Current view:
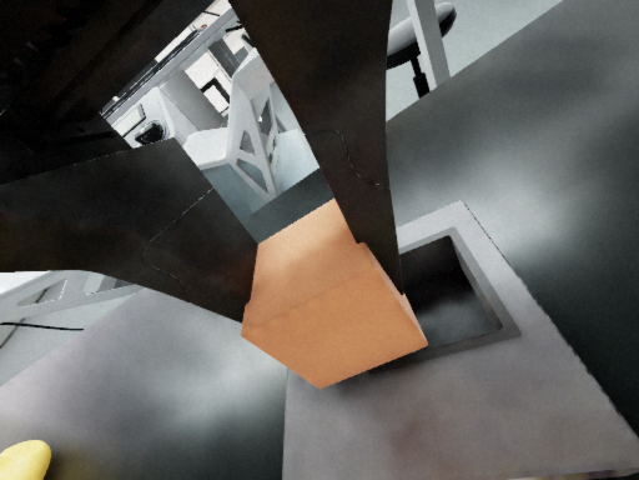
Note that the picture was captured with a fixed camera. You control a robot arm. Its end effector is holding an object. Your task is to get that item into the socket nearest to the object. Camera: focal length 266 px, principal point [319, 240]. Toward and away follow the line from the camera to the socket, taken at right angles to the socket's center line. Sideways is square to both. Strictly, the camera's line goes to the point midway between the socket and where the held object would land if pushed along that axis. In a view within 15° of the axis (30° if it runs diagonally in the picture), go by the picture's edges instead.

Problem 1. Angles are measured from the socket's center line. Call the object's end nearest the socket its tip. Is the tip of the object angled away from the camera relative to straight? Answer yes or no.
no
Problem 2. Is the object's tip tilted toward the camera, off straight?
Yes.
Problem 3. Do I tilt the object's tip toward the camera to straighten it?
No.
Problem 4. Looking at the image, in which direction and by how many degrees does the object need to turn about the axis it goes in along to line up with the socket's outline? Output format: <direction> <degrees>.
clockwise 6
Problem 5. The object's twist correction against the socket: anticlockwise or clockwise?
The twist correction is clockwise.
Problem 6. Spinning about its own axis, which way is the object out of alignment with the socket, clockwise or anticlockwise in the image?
It's out anticlockwise.
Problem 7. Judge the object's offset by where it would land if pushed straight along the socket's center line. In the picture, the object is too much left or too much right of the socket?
Too much left
